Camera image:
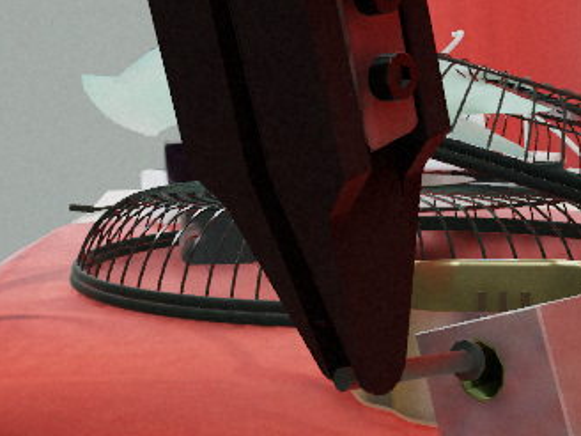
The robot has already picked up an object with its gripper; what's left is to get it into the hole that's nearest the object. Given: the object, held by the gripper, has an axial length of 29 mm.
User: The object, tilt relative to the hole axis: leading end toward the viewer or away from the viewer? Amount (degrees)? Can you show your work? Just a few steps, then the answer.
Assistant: If it were straight, the object would be seen about 41° from end-on
It's seen about 39° from end-on
Its back end leans 41 - 39 = 2° toward the viewer, so its leading end points away from the viewer
Answer: Away, 2 degrees
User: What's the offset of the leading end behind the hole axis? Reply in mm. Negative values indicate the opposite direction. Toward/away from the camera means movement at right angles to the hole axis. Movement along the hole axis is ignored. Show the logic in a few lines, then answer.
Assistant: Leading end at (474, 359), hole at (480, 370)
Gap along the axis ≈ 1.7 mm
Pushed straight in, it lands at (481, 357)
Its miss has a component of 5.1 px toward the viewer
Scale that way ≈ 4.93 px/mm
Offset = 5.1 / 4.93 = 1.0 mm
Answer: -1.0
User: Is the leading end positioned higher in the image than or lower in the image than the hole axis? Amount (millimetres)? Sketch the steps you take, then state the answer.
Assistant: Leading end at (474, 359), hole at (480, 370)
Gap along the axis ≈ 1.7 mm
Pushed straight in, it lands at (481, 357)
Its miss has a component of 12.5 px toward the top of the picture
Scale that way ≈ 6.52 px/mm
Offset = 12.5 / 6.52 = 1.9 mm
Answer: Higher, 1.9 mm
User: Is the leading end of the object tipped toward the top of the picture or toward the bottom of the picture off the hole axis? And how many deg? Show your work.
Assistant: Leading end at (474, 359)
20 mm back along its center line: (385, 373)
If it were straight, that would be at (384, 383)
The difference has a component of 10.0 px toward the top of the picture
At about 7.15 px/mm, that's 10.0 / 7.15 = 1.4 mm
Its back end leans asin(1.4 / 20) = 4° that way, so its leading end points toward the bottom of the picture
Answer: Down, 4 degrees
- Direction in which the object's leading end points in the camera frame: [0.75, -0.02, 0.66]
